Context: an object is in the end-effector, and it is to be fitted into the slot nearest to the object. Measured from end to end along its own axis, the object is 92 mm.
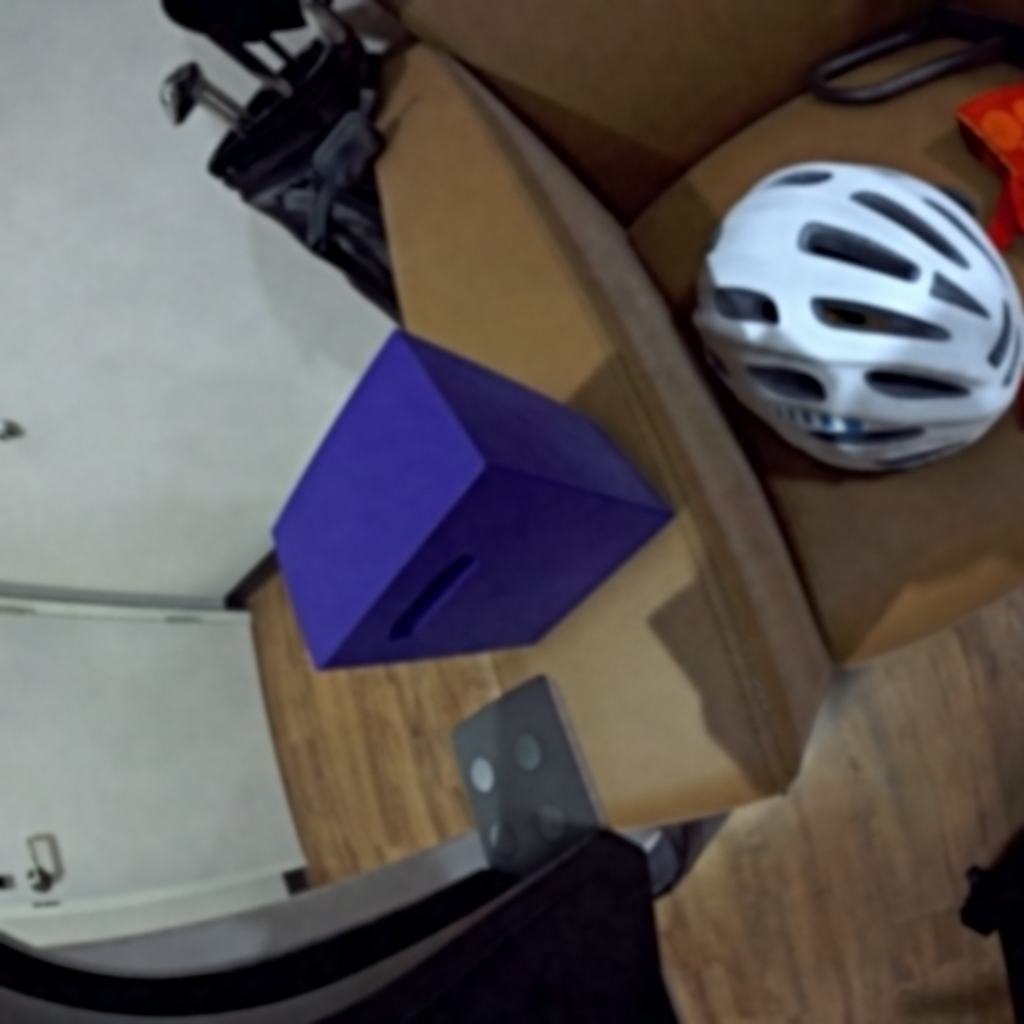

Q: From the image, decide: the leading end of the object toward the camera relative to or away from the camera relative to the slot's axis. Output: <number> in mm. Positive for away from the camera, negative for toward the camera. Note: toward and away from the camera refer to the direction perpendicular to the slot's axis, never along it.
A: +3.2

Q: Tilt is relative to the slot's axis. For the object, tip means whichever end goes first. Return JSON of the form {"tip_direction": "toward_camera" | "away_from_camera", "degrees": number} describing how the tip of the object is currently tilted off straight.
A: {"tip_direction": "away_from_camera", "degrees": 6}

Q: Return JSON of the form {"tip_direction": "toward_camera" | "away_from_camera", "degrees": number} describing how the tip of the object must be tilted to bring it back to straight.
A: {"tip_direction": "toward_camera", "degrees": 6}

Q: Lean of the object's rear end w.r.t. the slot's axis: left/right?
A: Left
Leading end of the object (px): (497, 705)
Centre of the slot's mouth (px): (429, 601)
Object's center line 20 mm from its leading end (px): (525, 789)
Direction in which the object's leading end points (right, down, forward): [-0.29, -0.74, 0.60]
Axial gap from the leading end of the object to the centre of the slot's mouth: 28.6 mm
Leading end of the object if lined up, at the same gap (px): (485, 708)
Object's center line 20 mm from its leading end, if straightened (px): (542, 783)
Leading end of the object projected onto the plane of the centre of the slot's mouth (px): (442, 601)
